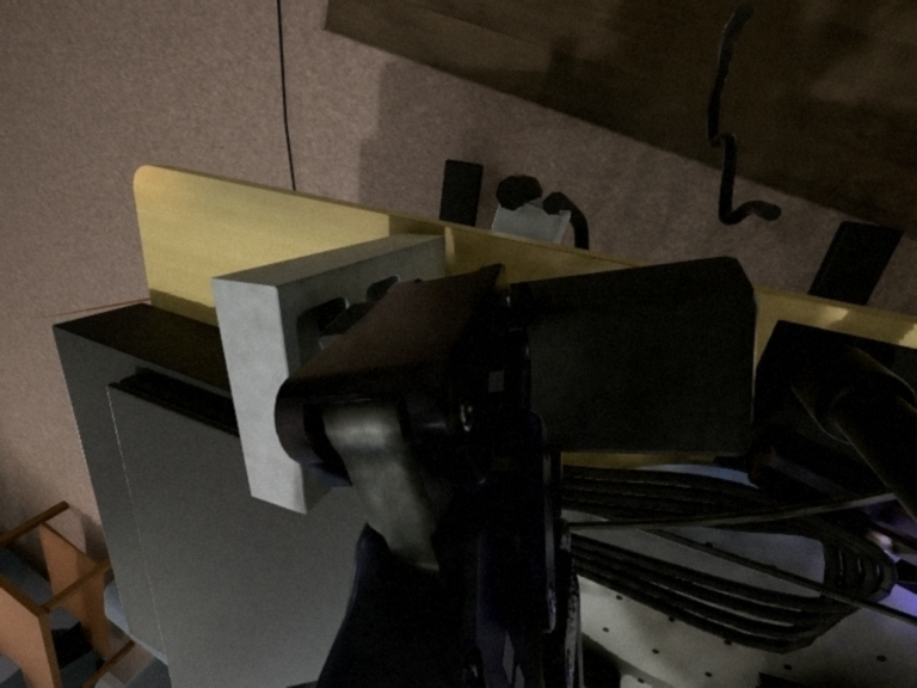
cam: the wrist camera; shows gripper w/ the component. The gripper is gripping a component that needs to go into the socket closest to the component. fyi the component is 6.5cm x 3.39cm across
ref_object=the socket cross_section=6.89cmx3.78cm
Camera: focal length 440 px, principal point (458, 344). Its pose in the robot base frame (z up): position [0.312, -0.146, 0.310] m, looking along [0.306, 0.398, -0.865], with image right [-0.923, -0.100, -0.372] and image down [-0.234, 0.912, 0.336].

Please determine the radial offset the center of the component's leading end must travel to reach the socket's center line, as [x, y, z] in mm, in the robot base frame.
[0.2, -1.6, 4.5]
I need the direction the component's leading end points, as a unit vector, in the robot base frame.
[0.95, 0.31, 0.02]
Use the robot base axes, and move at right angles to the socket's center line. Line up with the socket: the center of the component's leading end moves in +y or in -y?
-y
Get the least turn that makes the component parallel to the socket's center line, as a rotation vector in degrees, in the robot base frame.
[0, 1, -13]
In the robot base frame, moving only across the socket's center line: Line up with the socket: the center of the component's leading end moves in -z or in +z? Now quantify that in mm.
+z, 4.5 mm
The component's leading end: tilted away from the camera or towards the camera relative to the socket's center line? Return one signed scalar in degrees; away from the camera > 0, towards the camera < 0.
5
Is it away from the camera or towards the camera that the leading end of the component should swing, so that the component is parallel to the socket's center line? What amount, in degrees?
Towards, 5°
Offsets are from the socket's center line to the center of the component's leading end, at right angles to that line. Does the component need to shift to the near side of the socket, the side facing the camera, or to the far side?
near
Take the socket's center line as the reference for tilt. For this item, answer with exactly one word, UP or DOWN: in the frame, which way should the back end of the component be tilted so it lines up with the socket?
DOWN
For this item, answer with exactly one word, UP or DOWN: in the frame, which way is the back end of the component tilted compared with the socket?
UP
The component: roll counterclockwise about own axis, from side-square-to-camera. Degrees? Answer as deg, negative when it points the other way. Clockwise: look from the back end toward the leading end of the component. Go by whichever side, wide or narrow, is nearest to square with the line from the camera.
33
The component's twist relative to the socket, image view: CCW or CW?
CCW
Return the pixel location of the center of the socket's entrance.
(330, 372)
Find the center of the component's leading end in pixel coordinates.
(357, 376)
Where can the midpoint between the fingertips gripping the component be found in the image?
(518, 367)
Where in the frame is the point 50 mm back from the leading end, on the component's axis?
(451, 371)
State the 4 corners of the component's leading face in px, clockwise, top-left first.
(312, 337), (349, 304), (392, 406), (365, 446)
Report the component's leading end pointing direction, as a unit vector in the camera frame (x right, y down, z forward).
[-0.92, 0.07, 0.40]
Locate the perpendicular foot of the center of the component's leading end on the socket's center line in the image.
(351, 376)
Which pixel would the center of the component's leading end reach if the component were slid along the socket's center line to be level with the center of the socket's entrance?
(336, 371)
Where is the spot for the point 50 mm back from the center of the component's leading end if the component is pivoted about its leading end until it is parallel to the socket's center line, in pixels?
(453, 395)
